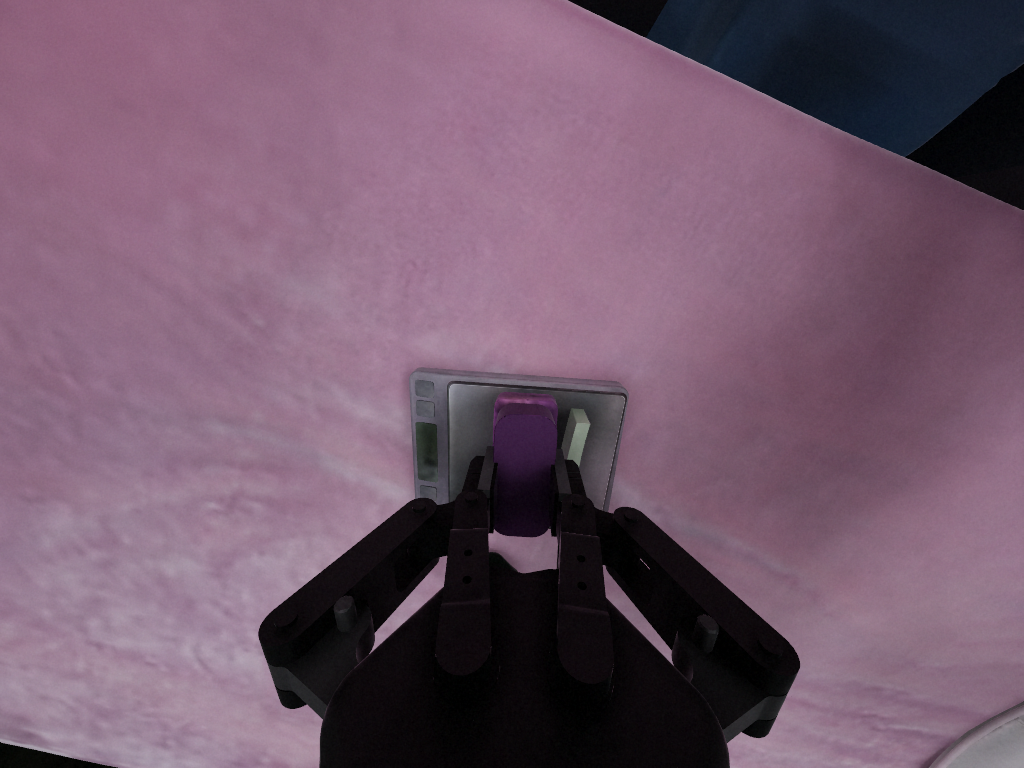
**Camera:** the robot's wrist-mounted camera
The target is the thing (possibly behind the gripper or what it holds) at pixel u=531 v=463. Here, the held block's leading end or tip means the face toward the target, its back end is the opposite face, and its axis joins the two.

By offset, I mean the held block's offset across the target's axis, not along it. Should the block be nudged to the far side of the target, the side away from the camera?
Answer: Yes
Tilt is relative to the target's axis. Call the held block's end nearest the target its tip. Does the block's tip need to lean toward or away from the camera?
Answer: It needs to lean toward the camera.
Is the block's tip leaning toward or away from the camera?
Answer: It's leaning away from the camera.
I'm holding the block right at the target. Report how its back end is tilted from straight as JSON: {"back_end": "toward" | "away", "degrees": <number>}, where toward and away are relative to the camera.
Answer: {"back_end": "toward", "degrees": 9}
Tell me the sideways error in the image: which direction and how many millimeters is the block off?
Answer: Left, 3.9 mm
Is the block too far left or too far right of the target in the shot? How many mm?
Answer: Left, 3.9 mm
